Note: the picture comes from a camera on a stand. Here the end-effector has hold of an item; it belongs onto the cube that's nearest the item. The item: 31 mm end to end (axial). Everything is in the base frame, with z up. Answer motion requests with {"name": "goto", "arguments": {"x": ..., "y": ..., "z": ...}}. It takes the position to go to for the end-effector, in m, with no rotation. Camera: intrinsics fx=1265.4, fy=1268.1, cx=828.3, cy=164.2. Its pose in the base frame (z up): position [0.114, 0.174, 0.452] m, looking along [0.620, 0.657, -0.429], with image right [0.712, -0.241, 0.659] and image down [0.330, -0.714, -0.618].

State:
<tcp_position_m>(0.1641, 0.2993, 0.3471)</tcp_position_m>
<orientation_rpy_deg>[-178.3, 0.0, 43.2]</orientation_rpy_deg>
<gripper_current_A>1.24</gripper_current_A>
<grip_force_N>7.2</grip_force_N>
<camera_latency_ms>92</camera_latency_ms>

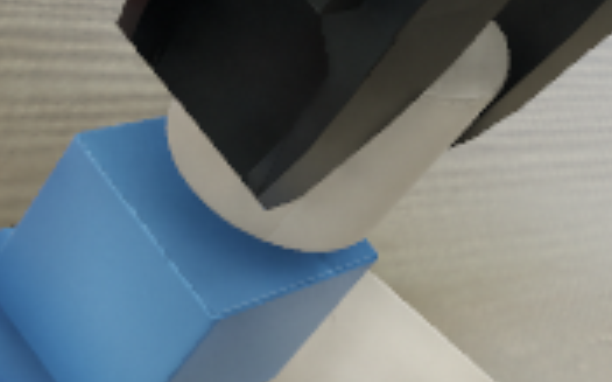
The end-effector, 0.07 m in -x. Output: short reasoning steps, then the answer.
Now at (0.1641, 0.2993, 0.3471)
Move by (-0.0700, 0.0000, 0.0000)
x: 0.1641 - 0.0700 = 0.0941
y: 0.2993 + 0.0000 = 0.2993
z: 0.3471 + 0.0000 = 0.3471
Answer: {"name": "goto", "arguments": {"x": 0.0941, "y": 0.2993, "z": 0.3471}}

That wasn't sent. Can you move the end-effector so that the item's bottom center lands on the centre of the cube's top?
{"name": "goto", "arguments": {"x": 0.1603, "y": 0.2935, "z": 0.3445}}
